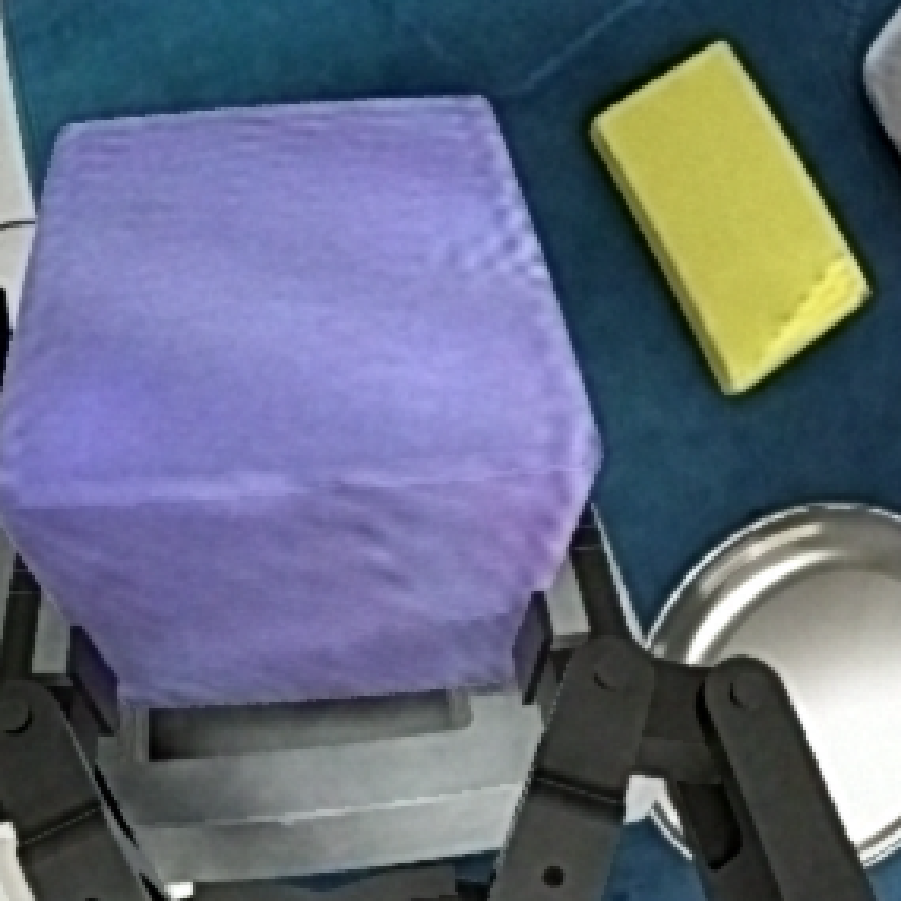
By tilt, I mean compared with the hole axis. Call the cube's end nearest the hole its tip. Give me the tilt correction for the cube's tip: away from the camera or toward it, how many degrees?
Toward the camera, 10°
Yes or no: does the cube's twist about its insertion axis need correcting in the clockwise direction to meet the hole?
No
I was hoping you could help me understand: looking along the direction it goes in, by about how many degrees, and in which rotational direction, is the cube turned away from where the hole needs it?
2° clockwise
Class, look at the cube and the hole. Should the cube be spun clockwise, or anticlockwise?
anticlockwise
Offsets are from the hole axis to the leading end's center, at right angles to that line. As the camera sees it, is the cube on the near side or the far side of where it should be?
the near side
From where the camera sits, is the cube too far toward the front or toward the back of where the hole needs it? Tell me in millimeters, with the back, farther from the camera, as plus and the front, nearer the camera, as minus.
-3.3 mm
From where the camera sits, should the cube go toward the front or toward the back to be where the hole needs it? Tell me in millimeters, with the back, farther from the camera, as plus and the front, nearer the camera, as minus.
+3.3 mm
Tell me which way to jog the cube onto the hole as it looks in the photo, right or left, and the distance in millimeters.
Left, 6.8 millimeters
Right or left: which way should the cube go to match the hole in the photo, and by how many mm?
Left, 6.8 mm
